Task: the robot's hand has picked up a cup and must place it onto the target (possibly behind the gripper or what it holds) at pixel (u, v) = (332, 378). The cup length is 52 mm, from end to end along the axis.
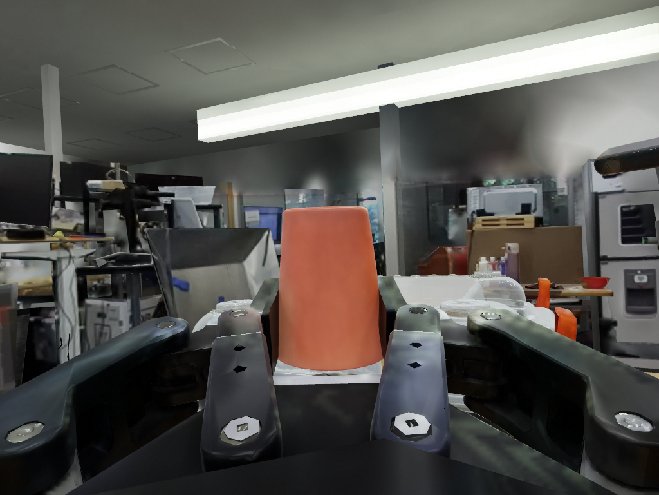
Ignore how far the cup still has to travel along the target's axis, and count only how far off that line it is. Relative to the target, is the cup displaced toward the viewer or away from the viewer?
Toward the viewer

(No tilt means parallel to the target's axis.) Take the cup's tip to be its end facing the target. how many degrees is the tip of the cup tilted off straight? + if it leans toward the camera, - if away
-3.1°
